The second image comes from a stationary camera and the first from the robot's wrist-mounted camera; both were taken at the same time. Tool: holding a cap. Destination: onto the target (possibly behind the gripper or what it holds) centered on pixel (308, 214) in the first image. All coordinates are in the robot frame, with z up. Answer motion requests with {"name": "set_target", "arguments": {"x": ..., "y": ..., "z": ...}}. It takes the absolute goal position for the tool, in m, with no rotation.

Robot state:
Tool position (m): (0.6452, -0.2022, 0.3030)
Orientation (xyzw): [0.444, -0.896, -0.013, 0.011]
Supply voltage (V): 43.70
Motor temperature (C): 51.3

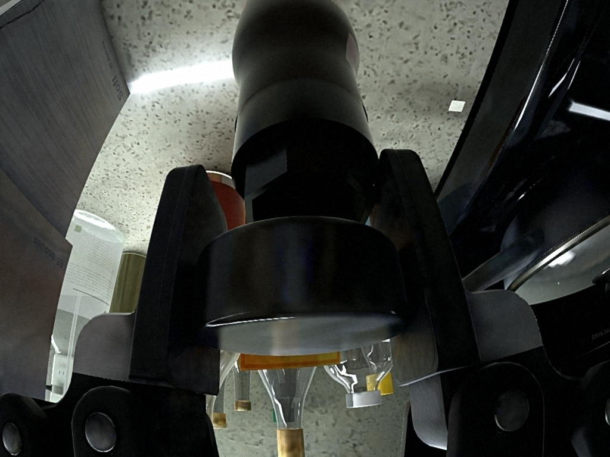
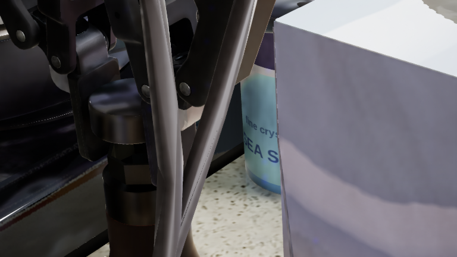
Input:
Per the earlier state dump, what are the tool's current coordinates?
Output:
(0.6452, -0.2022, 0.3030)
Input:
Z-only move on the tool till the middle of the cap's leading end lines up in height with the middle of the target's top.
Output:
{"name": "set_target", "arguments": {"x": 0.6452, "y": -0.2022, "z": 0.2895}}
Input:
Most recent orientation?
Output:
[0.444, -0.896, -0.013, 0.011]
